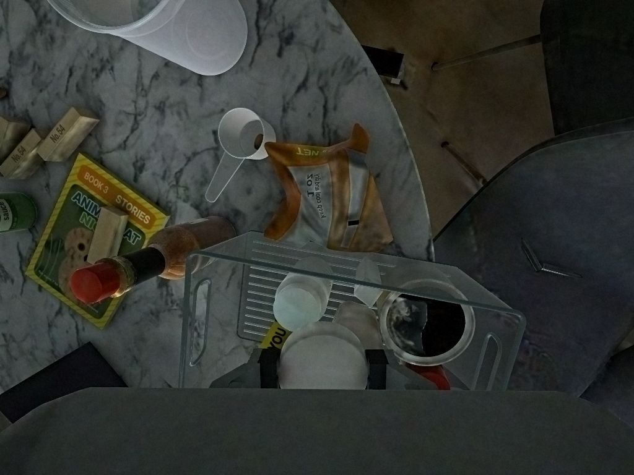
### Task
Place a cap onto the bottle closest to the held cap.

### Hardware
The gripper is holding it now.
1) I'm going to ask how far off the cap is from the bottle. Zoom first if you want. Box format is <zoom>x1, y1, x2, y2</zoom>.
<zoom>180, 210, 430, 460</zoom>
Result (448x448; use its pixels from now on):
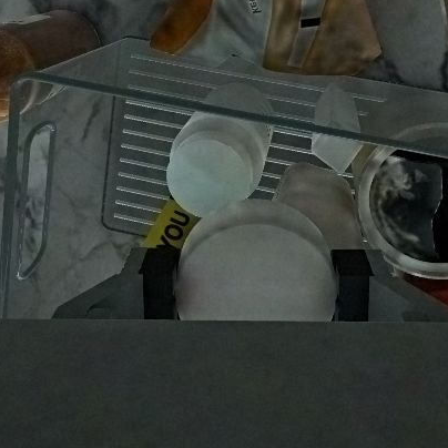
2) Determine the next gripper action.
Swing the cap's back end 7.4 deg left, pivoting on its leading end. Move the cap 28.1 mm left and 22.6 mm to the far side. Then push it straight on.
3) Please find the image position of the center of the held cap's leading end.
(255,268)
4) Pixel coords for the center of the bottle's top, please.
(207,179)
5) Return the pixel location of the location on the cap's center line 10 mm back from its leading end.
(255,289)
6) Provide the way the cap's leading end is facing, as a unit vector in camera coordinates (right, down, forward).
[0.01, -0.20, 0.98]
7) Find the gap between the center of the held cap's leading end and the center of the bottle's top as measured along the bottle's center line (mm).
87.0
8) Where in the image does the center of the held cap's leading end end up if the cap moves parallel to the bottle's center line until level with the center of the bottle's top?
(278,158)
